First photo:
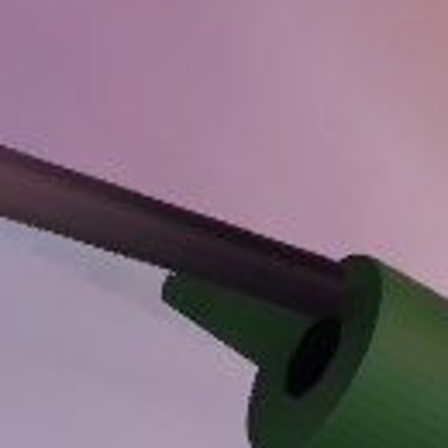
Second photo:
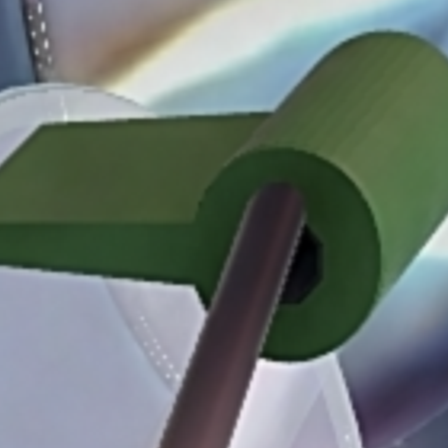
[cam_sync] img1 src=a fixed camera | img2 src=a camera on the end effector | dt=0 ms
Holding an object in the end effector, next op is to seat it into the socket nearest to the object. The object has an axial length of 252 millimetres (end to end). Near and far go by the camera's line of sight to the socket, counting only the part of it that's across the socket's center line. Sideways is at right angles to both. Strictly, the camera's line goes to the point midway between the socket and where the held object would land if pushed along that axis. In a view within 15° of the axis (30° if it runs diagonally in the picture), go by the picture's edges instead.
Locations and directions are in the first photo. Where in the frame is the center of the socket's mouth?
(313, 355)
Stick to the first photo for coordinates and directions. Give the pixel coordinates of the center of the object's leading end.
(325, 288)
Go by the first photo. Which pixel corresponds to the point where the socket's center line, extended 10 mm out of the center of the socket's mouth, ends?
(203, 295)
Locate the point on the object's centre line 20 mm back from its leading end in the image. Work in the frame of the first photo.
(107, 216)
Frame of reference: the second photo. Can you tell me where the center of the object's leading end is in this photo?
(276, 210)
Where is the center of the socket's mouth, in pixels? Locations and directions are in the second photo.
(282, 260)
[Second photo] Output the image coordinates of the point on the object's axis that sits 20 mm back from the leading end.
(215, 385)
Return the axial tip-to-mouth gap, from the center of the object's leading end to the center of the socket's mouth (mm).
2 mm
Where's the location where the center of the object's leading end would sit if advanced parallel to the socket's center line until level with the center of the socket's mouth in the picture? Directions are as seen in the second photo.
(286, 198)
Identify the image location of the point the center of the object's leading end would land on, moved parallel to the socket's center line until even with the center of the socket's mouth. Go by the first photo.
(345, 299)
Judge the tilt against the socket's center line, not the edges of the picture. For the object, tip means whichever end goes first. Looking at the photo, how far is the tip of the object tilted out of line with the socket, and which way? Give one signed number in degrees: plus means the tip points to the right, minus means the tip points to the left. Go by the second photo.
-15°
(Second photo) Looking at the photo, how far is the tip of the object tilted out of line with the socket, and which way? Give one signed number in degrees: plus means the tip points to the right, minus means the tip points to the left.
-15°
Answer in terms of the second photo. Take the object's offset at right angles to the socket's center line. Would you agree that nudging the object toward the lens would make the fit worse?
Yes
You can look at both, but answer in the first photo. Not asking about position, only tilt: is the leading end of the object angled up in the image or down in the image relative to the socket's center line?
up
